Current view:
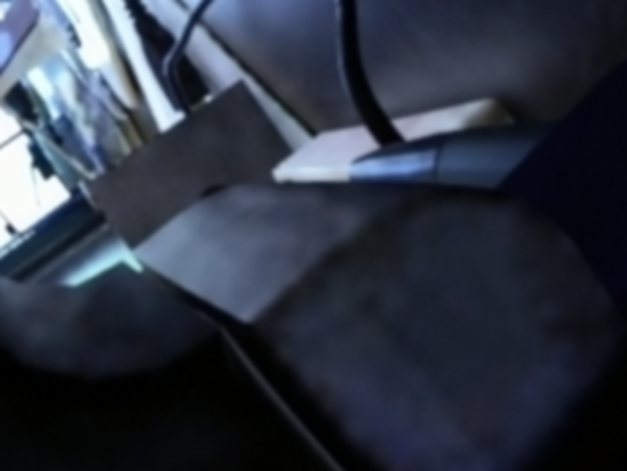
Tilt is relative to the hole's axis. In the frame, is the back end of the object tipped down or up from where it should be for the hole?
down
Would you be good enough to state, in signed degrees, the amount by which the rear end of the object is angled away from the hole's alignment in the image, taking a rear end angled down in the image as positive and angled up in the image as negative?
+3°
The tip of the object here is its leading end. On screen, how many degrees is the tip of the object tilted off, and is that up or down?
3°, up
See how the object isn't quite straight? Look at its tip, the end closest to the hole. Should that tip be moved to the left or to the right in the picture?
Right
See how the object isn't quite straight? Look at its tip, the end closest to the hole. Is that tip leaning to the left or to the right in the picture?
Left
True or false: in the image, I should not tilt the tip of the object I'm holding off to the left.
True
